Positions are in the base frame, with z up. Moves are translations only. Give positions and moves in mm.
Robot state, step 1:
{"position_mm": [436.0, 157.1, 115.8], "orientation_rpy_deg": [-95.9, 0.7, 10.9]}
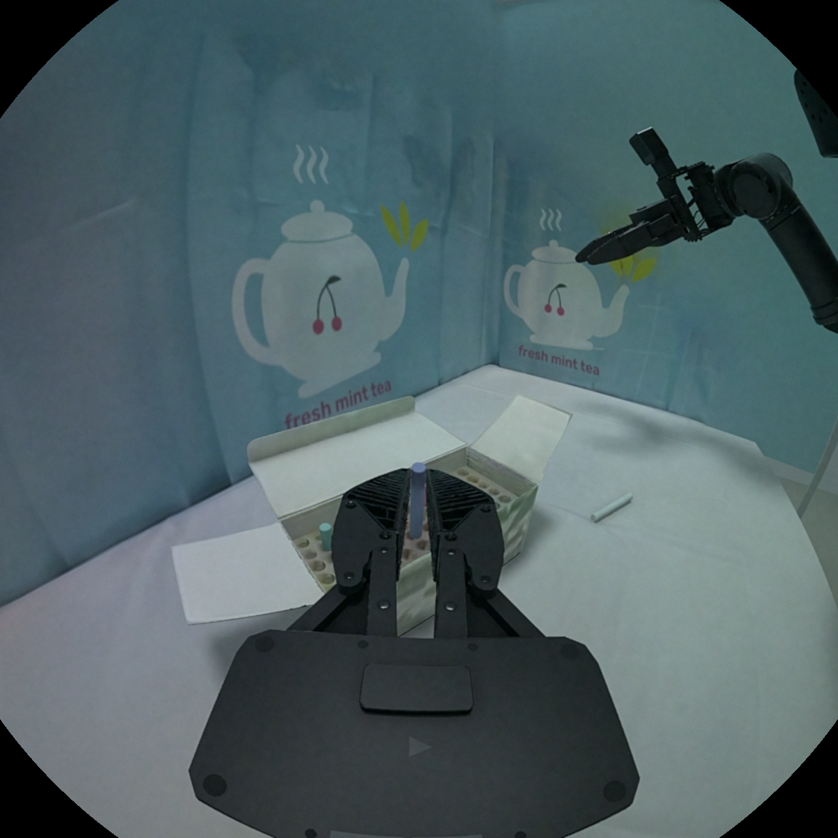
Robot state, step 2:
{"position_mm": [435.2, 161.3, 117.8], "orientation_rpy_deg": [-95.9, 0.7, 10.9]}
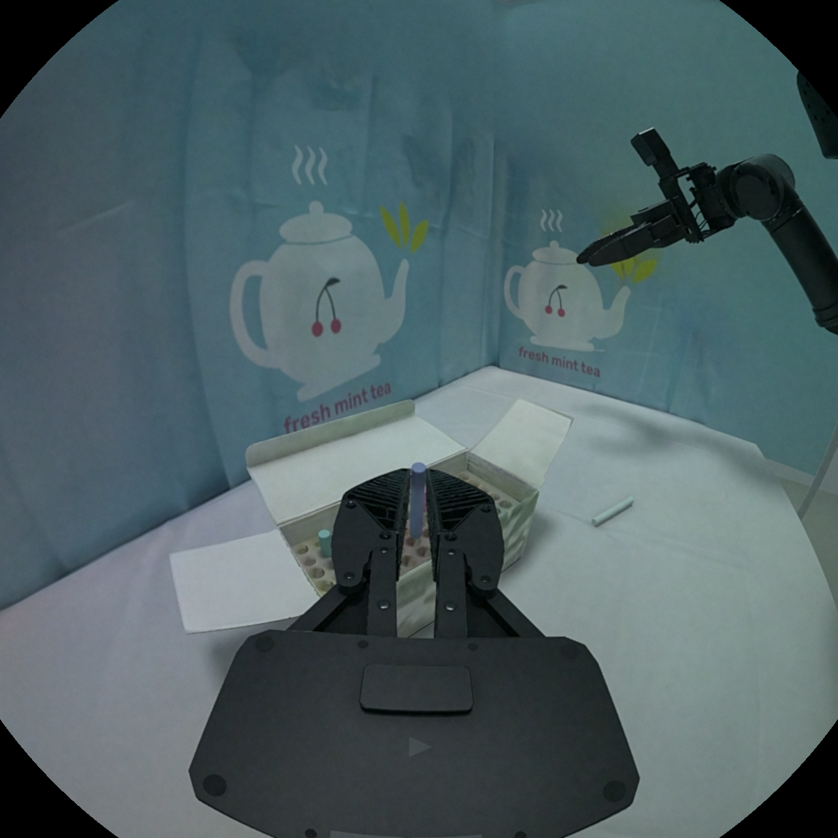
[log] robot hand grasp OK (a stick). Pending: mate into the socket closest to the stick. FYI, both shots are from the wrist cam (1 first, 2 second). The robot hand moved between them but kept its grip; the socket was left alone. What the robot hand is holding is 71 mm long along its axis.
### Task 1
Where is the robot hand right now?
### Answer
[435.2, 161.3, 117.8]
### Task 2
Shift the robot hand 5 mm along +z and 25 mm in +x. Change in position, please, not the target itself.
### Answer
[25.0, 0.0, 5.0]
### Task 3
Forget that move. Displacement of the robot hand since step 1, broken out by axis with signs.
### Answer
[-0.8, 4.2, 2.0]
